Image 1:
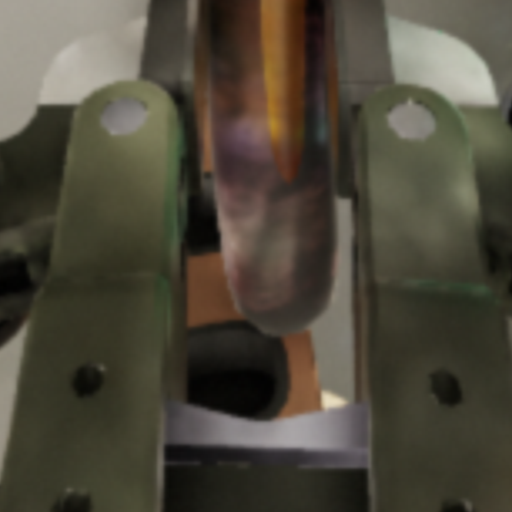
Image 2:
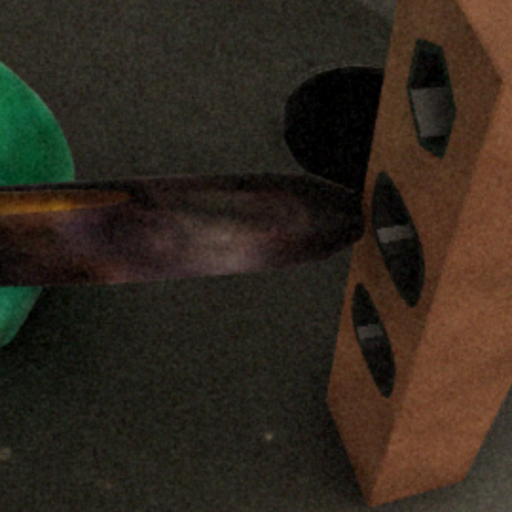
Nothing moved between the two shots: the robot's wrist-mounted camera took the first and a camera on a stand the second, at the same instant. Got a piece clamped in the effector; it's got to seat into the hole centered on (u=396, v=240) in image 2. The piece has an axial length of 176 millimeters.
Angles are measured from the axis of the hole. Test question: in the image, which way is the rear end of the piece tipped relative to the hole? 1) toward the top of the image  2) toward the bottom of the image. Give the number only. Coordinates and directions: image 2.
1

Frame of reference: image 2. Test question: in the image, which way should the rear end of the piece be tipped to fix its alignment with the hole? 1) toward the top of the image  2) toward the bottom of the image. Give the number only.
2

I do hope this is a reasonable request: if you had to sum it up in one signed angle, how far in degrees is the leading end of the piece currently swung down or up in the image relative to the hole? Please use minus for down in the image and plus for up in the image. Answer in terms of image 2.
-6°

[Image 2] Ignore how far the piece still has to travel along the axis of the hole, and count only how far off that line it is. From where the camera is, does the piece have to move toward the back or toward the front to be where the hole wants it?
front

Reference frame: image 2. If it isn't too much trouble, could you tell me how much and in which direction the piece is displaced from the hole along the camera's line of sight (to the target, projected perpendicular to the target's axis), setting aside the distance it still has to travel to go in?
15.7 mm away from the camera

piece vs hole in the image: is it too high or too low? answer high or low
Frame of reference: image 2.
high

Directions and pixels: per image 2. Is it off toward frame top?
Yes

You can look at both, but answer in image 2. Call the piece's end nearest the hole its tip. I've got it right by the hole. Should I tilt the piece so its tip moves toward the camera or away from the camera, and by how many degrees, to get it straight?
Tip away from the camera, 3°
